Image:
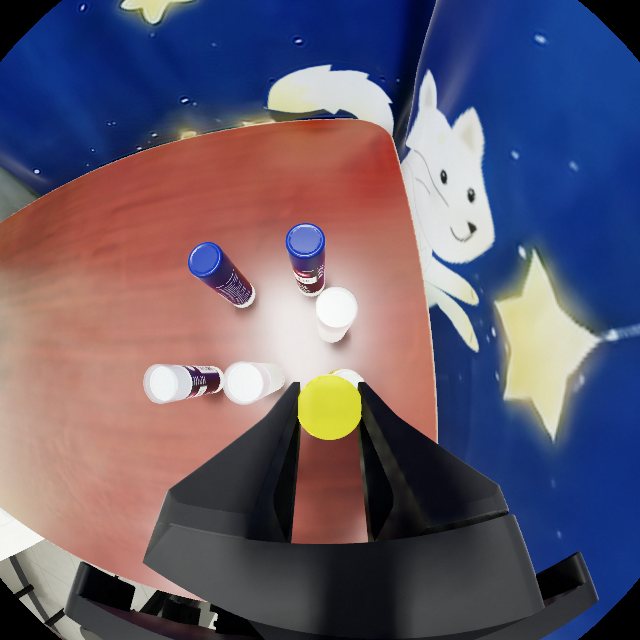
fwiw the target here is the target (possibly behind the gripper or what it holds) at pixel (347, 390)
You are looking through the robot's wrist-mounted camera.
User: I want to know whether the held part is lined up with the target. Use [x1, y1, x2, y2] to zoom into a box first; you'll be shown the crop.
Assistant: [260, 340, 400, 480]
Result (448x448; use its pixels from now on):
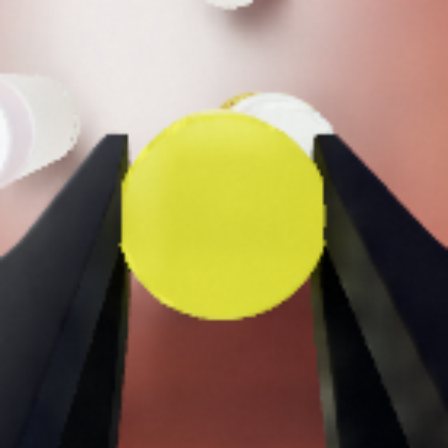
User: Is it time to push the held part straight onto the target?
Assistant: Not yet. Move the held part 11.6 mm to the right and 2.0 mm toward the top of the picture. Then guide it straight on.
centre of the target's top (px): (280, 162)
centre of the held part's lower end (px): (218, 194)
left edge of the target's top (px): (217, 162)
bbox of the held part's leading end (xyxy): [132, 109, 305, 278]
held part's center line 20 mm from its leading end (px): (222, 213)
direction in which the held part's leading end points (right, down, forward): [0.01, 0.17, 0.99]
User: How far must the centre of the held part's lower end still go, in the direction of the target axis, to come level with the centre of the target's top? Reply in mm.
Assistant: Can't tell exactly when looking along the axis: roughly 21 to 38 mm. A look from the side would settle it.
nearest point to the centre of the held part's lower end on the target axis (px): (299, 180)
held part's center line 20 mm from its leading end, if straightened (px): (222, 214)
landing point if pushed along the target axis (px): (215, 173)
